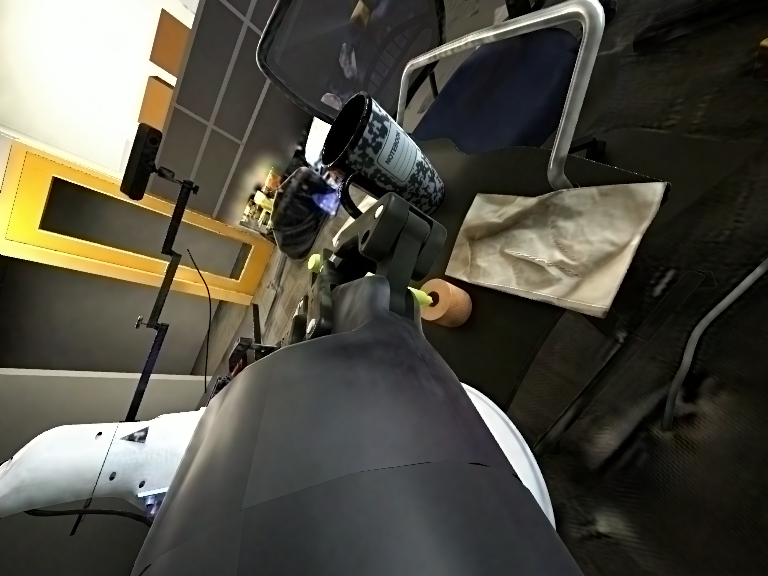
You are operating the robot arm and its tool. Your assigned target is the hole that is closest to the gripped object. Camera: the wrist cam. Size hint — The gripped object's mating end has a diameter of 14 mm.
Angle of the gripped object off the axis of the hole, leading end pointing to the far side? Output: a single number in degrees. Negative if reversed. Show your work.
If it were straight, the gripped object would be seen about 39° from end-on
It's seen about 38° from end-on
Its rear end leans 39 - 38 = 1° to the near side, so its leading end points to the far side
Answer: 1

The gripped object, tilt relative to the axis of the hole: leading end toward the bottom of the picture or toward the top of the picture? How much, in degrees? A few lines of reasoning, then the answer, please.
Leading end at [432, 302]
50 mm back along its center line: [400, 291]
If it were straight, that would be at [400, 289]
The difference has a component of 1.6 px toward the bottom of the picture
At about 1.08 px/mm, that's 1.6 / 1.08 = 1.5 mm
Its rear end leans asin(1.5 / 50) = 2° that way, so its leading end points toward the top of the picture
Answer: Up, 2°

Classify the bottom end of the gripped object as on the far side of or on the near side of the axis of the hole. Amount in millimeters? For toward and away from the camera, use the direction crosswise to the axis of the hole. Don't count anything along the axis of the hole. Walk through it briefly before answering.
Leading end at [432, 302], hole at [432, 299]
Gap along the axis ≈ 1.6 mm
Pushed straight in, it lands at [433, 302]
Its miss has a component of 2.0 px to the near side
Scale that way ≈ 0.74 px/mm
Offset = 2.0 / 0.74 = 2.7 mm
Answer: Near side, 2.7 mm

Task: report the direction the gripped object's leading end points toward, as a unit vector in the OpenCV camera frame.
[0.73, 0.24, 0.65]
